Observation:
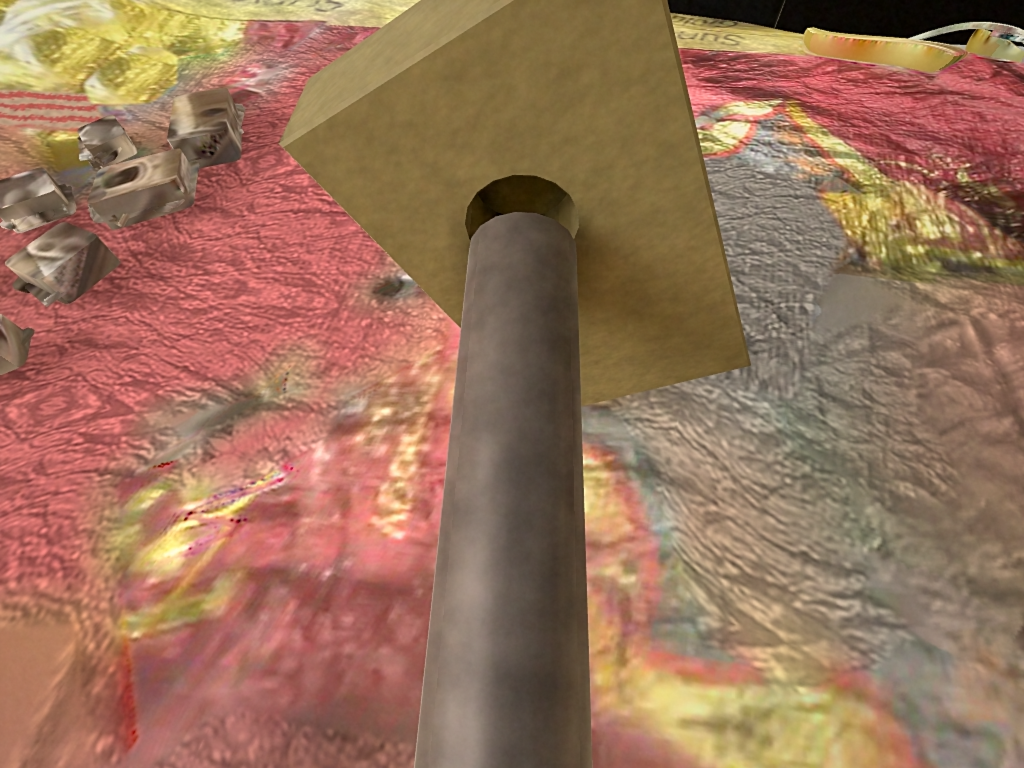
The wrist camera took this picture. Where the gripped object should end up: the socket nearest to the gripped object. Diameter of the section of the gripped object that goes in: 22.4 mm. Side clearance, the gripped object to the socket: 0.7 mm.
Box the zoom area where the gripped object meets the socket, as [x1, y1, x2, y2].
[230, 70, 810, 650]
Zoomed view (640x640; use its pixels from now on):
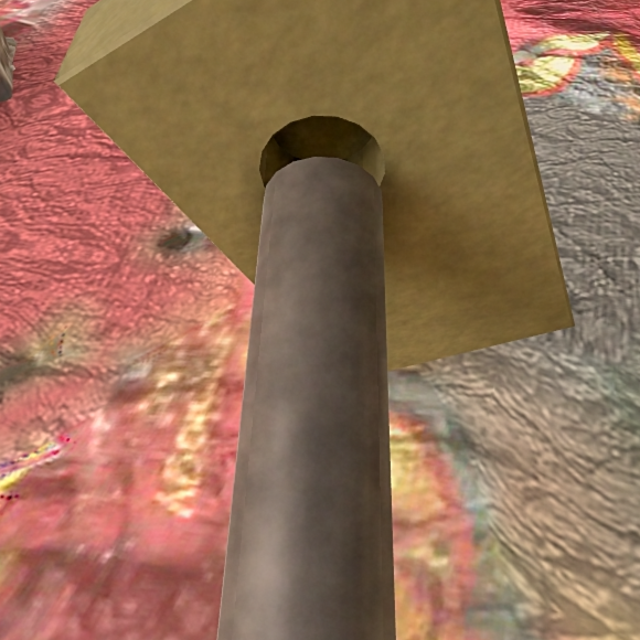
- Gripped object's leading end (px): (323, 203)
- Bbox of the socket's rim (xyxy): [259, 116, 384, 216]
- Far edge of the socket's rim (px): (321, 217)
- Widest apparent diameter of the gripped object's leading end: 118 px
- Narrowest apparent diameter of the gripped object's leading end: 84 px
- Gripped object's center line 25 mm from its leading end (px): (318, 316)
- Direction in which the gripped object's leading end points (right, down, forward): [0.04, -0.88, 0.48]
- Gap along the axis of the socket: 5.2 mm
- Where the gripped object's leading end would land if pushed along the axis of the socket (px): (323, 184)
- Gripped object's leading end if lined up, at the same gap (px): (321, 190)
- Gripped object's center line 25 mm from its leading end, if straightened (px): (322, 310)
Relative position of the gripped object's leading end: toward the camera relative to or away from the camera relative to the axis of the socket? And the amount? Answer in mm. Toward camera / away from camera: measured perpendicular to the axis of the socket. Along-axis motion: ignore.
3.1 mm away
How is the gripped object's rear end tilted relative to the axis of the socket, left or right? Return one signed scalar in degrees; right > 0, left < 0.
-1
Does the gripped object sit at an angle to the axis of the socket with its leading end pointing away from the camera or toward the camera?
Toward
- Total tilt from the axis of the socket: 4°
